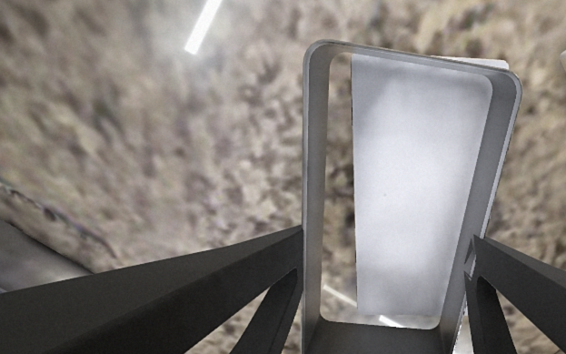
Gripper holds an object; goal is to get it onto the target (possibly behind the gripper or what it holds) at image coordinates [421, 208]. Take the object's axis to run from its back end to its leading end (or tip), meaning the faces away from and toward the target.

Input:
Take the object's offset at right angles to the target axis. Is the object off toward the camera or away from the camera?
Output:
away from the camera
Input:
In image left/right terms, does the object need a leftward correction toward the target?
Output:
No
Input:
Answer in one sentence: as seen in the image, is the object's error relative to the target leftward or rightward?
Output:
Its error is leftward.
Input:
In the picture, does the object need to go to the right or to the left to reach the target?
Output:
It needs to go to the right.
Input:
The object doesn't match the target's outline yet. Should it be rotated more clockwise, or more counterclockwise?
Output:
It should be rotated more counterclockwise.
